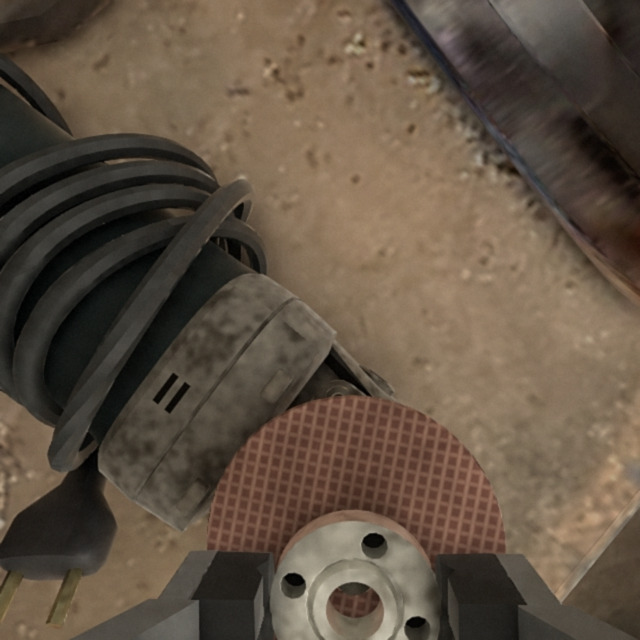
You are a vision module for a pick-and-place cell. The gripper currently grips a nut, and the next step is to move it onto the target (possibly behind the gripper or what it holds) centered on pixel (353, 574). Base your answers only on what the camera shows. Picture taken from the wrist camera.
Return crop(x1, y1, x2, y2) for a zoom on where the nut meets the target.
crop(260, 400, 500, 640)
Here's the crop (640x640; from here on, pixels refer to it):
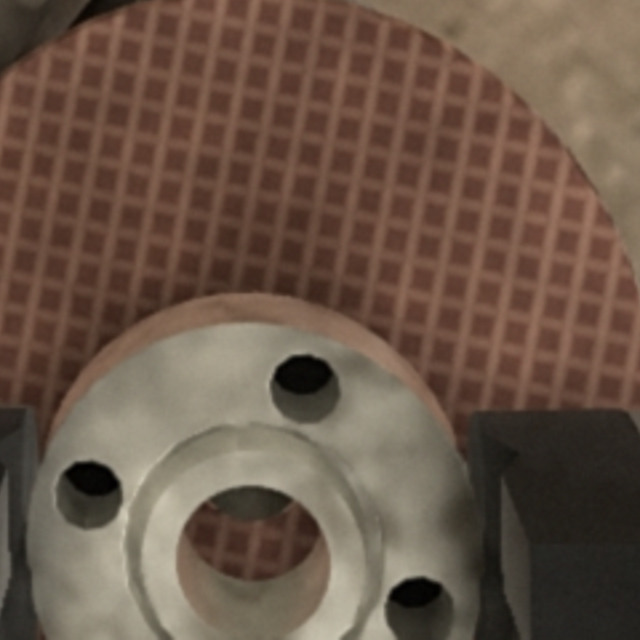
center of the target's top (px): [249, 466]
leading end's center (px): [251, 508]
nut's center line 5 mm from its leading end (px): [252, 553]
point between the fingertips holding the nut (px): [251, 499]
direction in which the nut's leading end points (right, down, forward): [0.06, 0.01, 1.00]
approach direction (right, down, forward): [0.07, 0.02, 1.00]
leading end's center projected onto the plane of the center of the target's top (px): [251, 497]
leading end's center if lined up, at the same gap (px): [250, 477]
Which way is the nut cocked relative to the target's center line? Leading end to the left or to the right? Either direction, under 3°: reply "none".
none
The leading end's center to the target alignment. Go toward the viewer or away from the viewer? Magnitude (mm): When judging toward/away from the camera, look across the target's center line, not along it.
toward, 2.2 mm
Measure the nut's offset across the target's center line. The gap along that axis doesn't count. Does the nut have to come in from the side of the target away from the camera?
Yes
